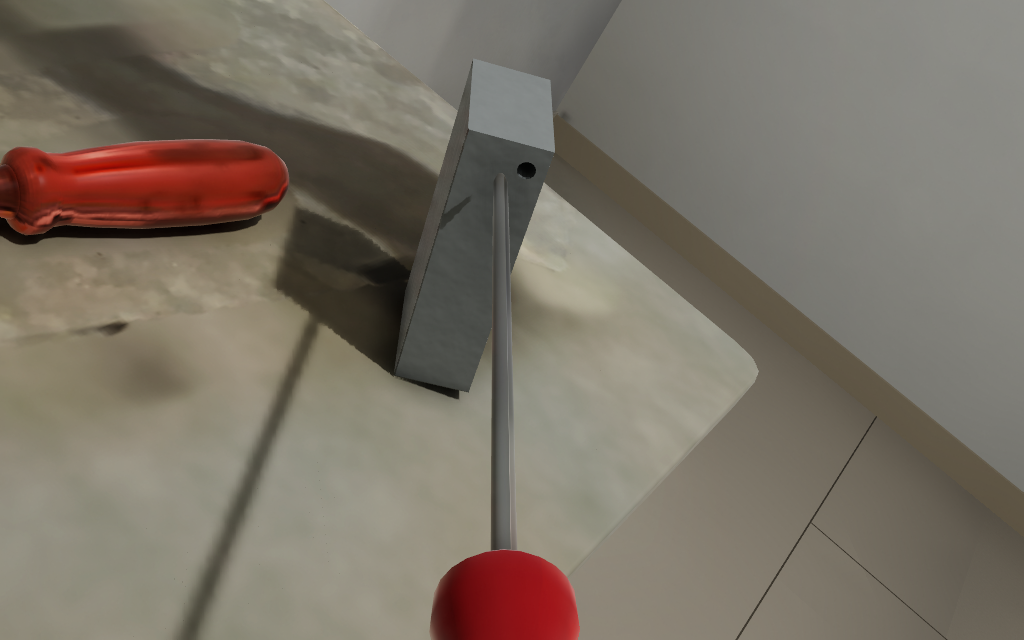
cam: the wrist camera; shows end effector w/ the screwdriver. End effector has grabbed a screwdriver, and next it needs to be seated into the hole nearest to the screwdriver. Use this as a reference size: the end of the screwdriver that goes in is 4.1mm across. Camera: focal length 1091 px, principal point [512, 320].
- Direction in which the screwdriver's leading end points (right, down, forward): [-0.01, -0.49, 0.87]

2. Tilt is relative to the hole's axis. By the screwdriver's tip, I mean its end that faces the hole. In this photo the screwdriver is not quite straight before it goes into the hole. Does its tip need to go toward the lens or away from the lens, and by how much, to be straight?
Toward the lens, 7°

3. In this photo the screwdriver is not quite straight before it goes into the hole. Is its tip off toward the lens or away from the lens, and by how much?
Away from the lens, 7°
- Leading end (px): [500, 174]
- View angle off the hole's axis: 29°

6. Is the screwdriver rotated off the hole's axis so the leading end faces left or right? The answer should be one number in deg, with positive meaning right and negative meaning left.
-1

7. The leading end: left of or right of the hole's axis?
Left
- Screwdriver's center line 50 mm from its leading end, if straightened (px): [498, 275]
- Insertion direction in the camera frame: [0.00, -0.59, 0.80]
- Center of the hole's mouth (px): [526, 170]
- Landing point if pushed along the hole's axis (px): [500, 169]
